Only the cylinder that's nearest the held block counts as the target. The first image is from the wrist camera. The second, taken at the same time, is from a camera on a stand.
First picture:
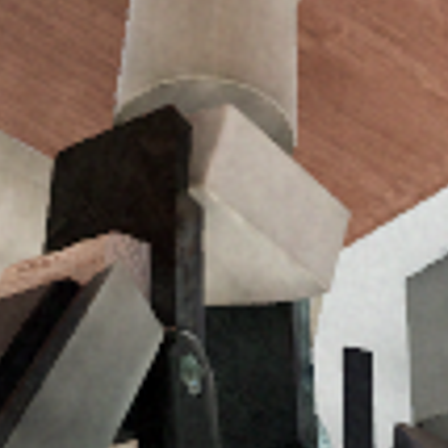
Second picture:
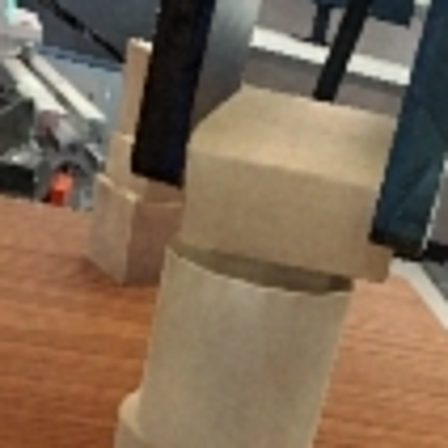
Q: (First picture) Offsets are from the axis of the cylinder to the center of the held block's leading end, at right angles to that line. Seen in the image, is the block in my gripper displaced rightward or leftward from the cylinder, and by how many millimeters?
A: Rightward, 3.3 mm
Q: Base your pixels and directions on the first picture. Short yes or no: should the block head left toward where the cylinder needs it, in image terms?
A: Yes
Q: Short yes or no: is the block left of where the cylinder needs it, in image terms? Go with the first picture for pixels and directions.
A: No
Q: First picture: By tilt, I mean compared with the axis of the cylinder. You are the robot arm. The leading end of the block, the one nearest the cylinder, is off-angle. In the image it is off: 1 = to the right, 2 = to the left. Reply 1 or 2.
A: 1
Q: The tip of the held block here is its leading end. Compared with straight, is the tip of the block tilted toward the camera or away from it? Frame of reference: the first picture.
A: The tip is tilted 7° toward the camera.
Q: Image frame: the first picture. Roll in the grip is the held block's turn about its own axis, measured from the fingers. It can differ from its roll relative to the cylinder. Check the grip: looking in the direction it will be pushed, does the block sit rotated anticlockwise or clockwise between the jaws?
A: It sits rotated anticlockwise between the jaws.
